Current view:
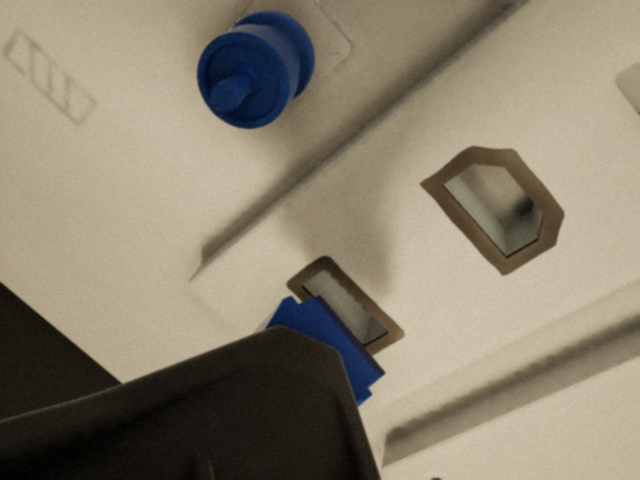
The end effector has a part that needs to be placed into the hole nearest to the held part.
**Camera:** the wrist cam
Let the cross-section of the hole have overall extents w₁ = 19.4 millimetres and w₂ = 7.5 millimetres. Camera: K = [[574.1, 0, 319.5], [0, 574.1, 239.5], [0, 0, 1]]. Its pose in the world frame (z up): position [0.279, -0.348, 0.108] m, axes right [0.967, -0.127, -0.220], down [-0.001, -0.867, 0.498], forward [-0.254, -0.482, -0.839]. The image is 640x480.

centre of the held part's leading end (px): [341, 343]
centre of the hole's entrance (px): [345, 309]
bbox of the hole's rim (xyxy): [299, 268, 390, 348]
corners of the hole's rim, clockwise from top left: [299, 286], [325, 268], [390, 332], [363, 348]
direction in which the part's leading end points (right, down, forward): [0.51, -0.13, 0.85]
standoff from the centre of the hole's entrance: 12.7 mm
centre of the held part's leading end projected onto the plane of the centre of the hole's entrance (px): [353, 302]
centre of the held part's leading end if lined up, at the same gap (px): [332, 350]
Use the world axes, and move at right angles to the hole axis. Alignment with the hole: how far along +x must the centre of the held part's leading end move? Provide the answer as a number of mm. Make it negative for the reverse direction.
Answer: -1.9
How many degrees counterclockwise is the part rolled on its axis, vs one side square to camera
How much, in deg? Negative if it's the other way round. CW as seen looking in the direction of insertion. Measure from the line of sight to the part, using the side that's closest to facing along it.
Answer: 11
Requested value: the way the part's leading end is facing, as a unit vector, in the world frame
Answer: [0.28, -0.36, -0.89]
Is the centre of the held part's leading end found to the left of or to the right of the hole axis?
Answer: right
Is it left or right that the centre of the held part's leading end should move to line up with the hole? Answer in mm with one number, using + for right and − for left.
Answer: -1.2
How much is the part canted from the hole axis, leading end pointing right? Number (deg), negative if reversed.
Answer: 22
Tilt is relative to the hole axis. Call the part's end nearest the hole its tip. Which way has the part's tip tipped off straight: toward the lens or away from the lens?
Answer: Away from the lens, by 16°.
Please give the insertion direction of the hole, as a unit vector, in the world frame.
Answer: [0.00, 0.00, -1.00]
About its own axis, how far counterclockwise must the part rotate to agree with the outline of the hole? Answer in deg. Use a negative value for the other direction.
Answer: -11
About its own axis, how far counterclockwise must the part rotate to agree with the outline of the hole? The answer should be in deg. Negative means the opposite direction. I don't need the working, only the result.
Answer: -11
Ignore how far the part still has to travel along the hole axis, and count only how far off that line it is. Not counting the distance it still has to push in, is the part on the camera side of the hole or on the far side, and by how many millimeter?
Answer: On the camera side, 2.3 mm.
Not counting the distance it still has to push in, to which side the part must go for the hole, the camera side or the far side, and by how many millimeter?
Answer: To the far side, 2.3 mm.
